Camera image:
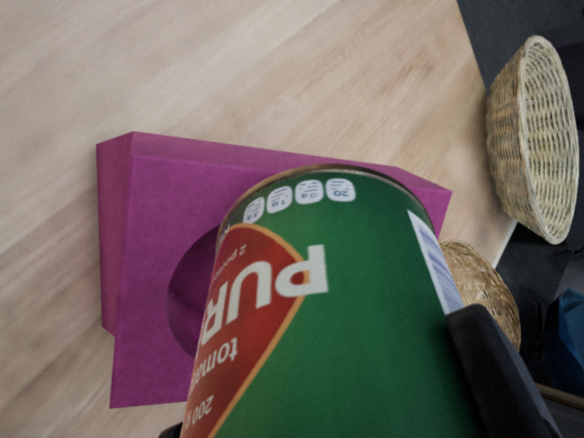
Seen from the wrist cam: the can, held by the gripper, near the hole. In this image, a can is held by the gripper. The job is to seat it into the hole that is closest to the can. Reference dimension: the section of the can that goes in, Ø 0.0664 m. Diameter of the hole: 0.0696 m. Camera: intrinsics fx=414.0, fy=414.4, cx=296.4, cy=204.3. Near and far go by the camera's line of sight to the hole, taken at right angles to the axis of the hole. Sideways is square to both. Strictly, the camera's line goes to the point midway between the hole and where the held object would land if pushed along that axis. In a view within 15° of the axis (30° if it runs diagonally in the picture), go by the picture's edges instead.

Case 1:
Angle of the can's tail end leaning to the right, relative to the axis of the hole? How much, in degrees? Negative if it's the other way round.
-24
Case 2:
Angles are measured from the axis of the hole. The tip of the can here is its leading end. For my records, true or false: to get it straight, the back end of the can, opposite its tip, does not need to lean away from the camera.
True
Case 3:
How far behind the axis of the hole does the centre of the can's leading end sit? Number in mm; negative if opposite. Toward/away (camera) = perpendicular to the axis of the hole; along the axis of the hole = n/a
-19.7
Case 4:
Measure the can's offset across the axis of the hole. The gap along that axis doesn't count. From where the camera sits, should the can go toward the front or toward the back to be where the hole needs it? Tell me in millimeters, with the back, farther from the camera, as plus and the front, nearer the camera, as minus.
+19.7 mm
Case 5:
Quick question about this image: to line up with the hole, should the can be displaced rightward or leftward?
It should be displaced leftward.
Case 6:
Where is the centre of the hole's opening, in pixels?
[260, 296]
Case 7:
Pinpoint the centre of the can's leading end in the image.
[324, 253]
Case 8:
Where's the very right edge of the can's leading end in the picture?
[431, 220]
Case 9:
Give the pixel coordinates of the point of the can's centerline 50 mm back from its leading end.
[340, 418]
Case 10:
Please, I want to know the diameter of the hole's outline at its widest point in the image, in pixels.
184 px
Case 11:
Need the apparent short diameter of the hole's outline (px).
151 px
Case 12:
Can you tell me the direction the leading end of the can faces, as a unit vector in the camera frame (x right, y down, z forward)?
[-0.02, -0.61, 0.79]
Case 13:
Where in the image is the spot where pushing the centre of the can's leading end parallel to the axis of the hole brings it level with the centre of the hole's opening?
[294, 220]
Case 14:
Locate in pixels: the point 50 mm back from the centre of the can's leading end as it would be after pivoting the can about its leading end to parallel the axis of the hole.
[420, 358]
